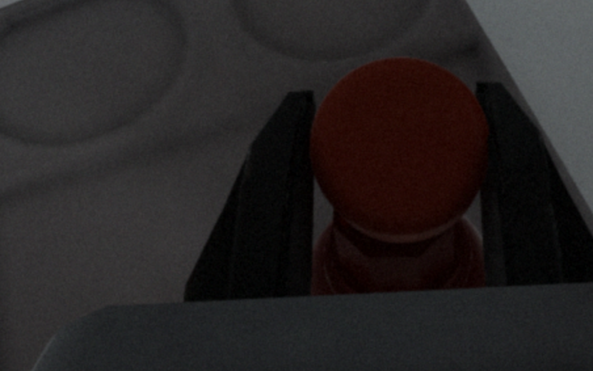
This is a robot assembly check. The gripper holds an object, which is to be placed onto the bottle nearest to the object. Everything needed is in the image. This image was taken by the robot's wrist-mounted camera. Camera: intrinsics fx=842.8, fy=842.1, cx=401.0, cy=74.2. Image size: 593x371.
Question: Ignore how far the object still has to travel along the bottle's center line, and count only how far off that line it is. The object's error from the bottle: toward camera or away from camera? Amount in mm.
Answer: Away from camera, 3.0 mm.
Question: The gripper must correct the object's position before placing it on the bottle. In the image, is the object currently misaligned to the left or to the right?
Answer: To the right
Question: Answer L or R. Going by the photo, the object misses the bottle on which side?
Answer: R
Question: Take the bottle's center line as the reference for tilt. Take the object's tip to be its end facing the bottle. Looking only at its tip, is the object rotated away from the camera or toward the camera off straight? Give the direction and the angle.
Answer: Away from the camera, 24°
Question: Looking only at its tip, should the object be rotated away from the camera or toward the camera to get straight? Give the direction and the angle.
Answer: Toward the camera, 24°
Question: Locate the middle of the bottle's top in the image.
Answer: [394, 201]
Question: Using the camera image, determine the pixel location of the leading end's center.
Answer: [401, 160]
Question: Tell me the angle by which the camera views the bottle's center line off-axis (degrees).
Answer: 31°
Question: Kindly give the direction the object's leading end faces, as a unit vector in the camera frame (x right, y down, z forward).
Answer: [0.02, 0.26, 0.96]
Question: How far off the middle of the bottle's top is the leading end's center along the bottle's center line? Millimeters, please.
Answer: 9.7 mm
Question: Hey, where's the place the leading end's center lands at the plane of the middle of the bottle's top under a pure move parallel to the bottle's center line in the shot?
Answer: [403, 187]
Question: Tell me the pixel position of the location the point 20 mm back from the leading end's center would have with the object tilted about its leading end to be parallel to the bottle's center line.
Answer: [398, 95]
